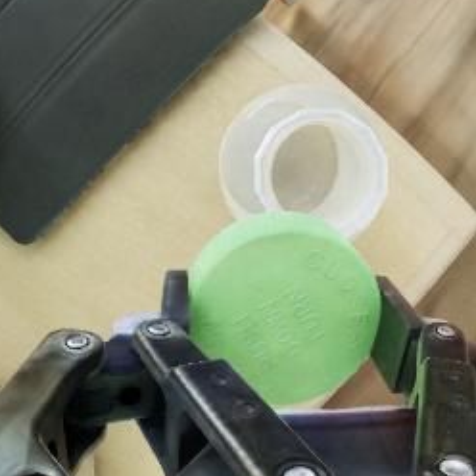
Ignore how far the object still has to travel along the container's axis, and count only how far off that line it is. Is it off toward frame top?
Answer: No
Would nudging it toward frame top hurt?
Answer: No
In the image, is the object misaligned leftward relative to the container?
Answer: Yes
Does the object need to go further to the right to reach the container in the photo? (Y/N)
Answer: Y
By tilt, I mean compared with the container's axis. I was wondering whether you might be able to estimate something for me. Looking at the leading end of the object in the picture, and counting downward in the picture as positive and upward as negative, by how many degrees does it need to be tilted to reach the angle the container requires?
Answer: +9°
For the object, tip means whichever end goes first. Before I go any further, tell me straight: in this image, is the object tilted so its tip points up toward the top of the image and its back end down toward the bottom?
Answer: Yes
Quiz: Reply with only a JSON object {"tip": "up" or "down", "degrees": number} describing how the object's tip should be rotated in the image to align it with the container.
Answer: {"tip": "down", "degrees": 9}
